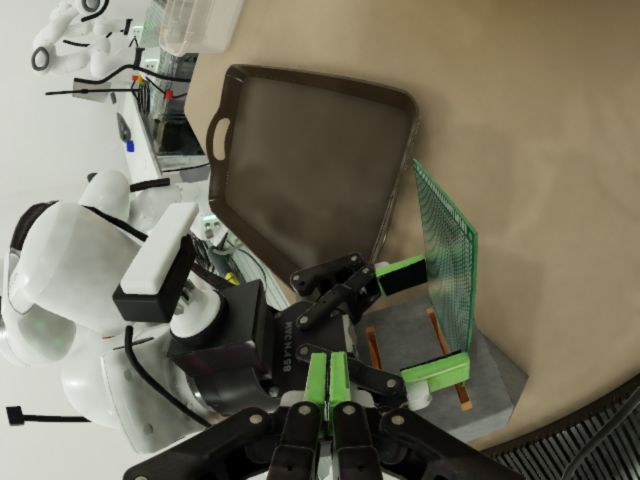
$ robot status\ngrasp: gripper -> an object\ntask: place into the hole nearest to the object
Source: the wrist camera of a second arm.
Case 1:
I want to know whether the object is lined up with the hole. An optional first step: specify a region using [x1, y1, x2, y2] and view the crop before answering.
[260, 100, 640, 480]
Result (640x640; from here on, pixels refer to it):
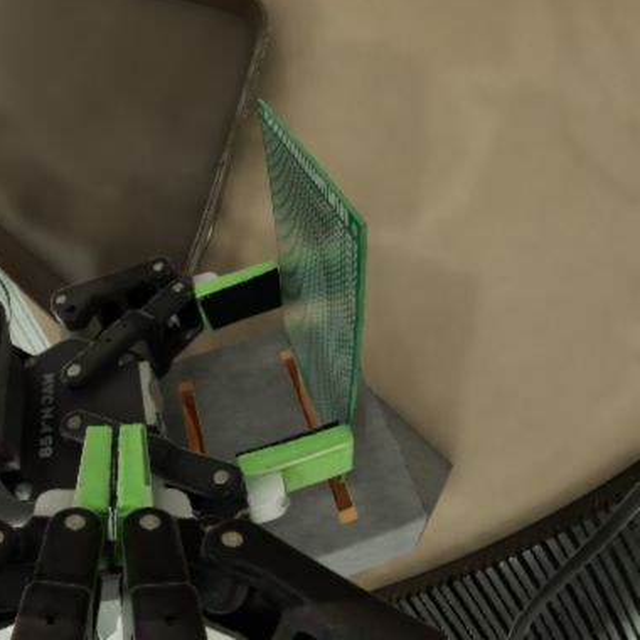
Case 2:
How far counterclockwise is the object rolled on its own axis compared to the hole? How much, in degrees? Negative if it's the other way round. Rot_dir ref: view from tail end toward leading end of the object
0
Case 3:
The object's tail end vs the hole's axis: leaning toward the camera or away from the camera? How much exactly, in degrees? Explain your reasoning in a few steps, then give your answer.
If it were straight, the object would be seen about 33° from end-on
It's seen about 35° from end-on
Its tail end leans 35 - 33 = 2° away from the camera, so its leading end points toward the camera
=> Away, 2 degrees
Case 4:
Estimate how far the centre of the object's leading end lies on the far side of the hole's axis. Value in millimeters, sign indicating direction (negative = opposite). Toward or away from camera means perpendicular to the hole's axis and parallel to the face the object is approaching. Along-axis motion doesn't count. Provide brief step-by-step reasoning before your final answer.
Leading end at (312, 403), hole at (316, 427)
Gap along the axis ≈ 13.8 mm
Pushed straight in, it lands at (314, 419)
Its miss has a component of 7.3 px away from the camera
Scale that way ≈ 1.9 px/mm
Offset = 7.3 / 1.9 = 3.8 mm
=> 3.8
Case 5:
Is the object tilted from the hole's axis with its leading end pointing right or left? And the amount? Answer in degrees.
Left, 4 degrees
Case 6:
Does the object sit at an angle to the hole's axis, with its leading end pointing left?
Yes
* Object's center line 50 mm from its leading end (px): (312, 322)
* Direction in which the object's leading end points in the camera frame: [0.28, 0.79, 0.54]
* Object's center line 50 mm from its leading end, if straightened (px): (304, 326)
